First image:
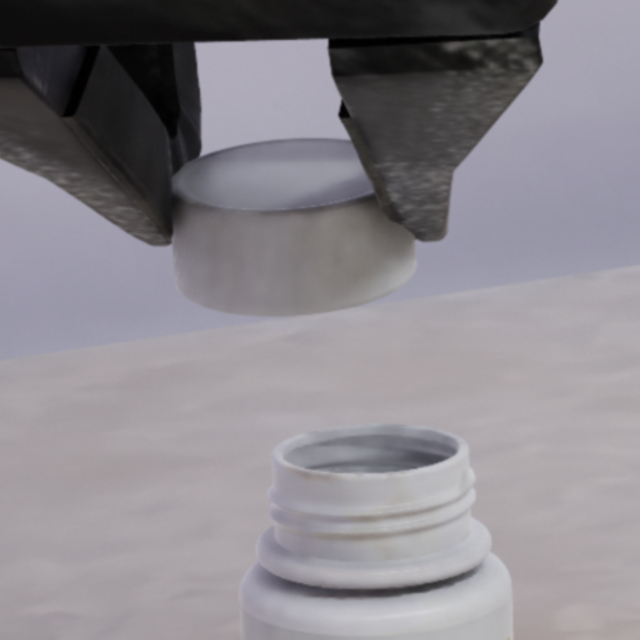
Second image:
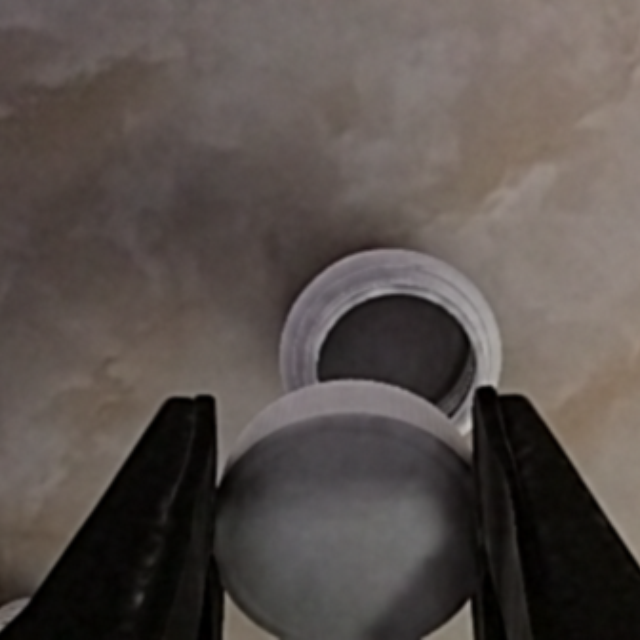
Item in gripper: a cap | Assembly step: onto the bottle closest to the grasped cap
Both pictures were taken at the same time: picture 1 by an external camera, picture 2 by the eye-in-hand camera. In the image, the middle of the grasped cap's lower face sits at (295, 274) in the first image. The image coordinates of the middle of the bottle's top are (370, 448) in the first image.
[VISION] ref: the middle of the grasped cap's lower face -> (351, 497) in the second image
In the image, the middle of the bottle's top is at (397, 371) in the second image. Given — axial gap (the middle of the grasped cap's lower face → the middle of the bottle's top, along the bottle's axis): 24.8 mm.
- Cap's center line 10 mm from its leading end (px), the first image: (289, 194)
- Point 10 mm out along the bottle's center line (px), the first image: (367, 370)
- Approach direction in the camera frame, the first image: [0.04, 0.97, 0.25]
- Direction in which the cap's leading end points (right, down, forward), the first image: [0.07, 0.93, 0.36]
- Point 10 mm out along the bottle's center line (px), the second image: (401, 380)
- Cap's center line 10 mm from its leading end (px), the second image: (350, 532)
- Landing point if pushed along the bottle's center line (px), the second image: (350, 454)
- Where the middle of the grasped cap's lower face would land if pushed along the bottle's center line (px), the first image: (304, 475)

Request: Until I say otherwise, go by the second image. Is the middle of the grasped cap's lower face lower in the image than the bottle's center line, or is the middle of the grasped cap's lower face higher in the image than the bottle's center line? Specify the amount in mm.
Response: Lower, 11.8 mm

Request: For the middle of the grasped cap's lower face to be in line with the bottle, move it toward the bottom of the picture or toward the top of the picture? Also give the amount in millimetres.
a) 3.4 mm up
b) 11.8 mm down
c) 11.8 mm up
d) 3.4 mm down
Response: c

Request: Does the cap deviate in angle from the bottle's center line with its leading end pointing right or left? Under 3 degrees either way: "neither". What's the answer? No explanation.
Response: neither

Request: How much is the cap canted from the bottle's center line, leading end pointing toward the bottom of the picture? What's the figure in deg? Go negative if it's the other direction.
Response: -7

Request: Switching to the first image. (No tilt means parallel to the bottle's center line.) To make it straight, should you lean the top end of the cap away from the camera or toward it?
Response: away

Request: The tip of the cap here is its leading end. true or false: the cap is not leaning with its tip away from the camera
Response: false

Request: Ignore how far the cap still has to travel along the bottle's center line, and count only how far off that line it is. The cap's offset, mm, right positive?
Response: -8.2 mm
